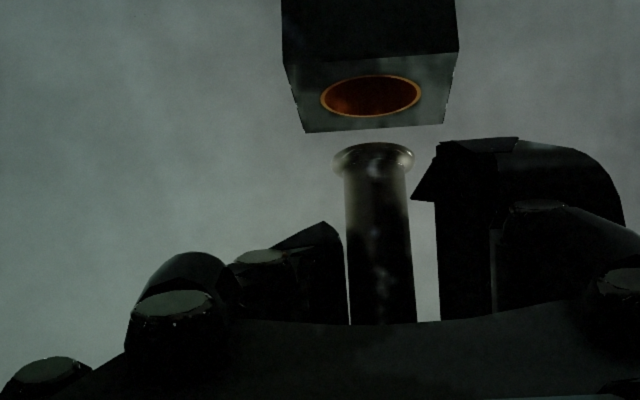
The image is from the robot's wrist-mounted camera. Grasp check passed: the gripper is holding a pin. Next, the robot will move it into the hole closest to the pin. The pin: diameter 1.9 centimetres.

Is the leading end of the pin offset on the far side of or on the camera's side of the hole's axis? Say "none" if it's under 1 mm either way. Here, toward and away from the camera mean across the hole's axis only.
Camera's side
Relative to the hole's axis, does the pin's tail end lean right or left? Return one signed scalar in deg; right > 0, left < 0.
0.4
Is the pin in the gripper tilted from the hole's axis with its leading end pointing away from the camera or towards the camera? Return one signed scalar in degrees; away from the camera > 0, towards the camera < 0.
3.5
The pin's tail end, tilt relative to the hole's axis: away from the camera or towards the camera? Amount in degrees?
3.5 degrees towards
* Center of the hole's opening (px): (370, 97)
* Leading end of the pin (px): (372, 157)
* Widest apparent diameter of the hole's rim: 93 px
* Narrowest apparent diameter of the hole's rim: 38 px
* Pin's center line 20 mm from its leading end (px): (378, 244)
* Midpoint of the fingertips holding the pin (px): (380, 266)
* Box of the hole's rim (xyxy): [324, 76, 417, 115]
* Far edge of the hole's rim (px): (371, 115)
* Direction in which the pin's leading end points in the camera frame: [-0.04, -0.94, 0.33]
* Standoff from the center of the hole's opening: 0.0154 m
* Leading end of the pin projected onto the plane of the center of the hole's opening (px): (368, 94)
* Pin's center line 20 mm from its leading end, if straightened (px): (378, 245)
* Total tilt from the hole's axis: 3.6 degrees
